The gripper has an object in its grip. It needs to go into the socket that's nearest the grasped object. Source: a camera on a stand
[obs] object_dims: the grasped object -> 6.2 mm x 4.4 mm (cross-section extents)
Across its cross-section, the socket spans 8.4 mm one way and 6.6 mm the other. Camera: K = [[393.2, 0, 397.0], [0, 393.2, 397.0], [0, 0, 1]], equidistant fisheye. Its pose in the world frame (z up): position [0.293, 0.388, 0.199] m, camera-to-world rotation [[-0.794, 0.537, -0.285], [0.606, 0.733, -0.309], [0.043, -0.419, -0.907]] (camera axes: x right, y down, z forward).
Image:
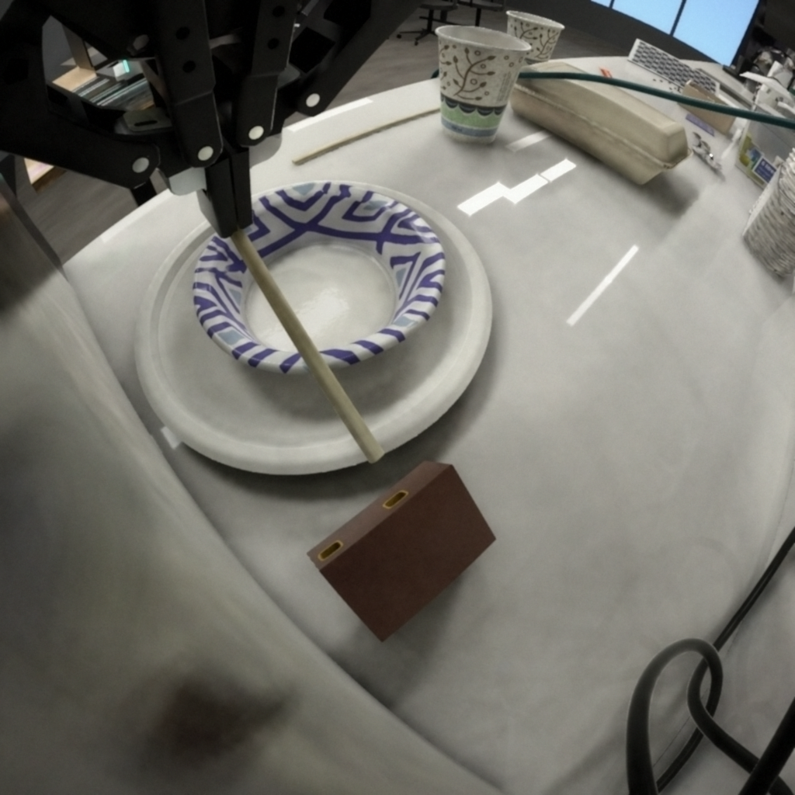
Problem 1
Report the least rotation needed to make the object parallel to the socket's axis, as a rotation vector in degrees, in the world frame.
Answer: [0, 0, -1]
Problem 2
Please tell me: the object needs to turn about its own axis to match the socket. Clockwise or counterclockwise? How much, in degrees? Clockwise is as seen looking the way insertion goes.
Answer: Can't tell exactly from this view: probably between 35 degrees clockwise and 7 degrees clockwise. A closer look or another angle would help.
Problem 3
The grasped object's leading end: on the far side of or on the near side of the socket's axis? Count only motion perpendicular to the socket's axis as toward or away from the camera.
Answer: Far side
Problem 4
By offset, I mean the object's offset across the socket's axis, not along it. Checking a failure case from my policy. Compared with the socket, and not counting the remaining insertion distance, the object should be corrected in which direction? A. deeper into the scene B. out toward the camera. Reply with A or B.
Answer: B
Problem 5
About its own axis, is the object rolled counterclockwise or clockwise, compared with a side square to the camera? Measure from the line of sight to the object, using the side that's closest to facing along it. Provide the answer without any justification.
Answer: Counterclockwise
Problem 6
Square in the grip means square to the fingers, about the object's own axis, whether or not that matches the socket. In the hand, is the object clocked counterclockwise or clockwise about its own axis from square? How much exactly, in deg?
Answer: Hard to tell from this view: somewhere between 1 degree counterclockwise and 29 degrees counterclockwise. I'd look again from closer, or from another side.
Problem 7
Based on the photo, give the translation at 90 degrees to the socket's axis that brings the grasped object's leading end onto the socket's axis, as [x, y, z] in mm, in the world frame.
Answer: [3.4, 1.7, 3.1]
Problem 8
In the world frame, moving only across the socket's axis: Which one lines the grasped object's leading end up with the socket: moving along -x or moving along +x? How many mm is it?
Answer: +x, 3 mm
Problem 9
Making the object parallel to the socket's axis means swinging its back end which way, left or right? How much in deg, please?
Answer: Right, 1 degree
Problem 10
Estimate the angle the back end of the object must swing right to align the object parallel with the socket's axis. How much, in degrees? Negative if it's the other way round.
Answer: 1
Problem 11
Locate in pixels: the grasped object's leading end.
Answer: (377, 458)
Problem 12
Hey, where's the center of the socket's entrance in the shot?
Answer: (395, 499)
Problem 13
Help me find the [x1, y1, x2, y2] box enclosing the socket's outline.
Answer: [384, 491, 406, 507]
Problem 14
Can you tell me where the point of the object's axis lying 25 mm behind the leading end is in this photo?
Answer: (340, 401)
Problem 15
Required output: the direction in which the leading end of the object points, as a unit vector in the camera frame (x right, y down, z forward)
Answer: [0.52, 0.84, 0.16]
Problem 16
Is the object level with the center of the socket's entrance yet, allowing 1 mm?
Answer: No
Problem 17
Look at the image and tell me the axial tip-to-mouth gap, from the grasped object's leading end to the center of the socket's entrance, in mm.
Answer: 16 mm
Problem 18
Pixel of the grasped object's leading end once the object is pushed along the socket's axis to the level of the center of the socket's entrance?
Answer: (399, 491)
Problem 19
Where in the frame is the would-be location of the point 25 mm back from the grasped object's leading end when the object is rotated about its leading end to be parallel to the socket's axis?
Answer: (340, 400)
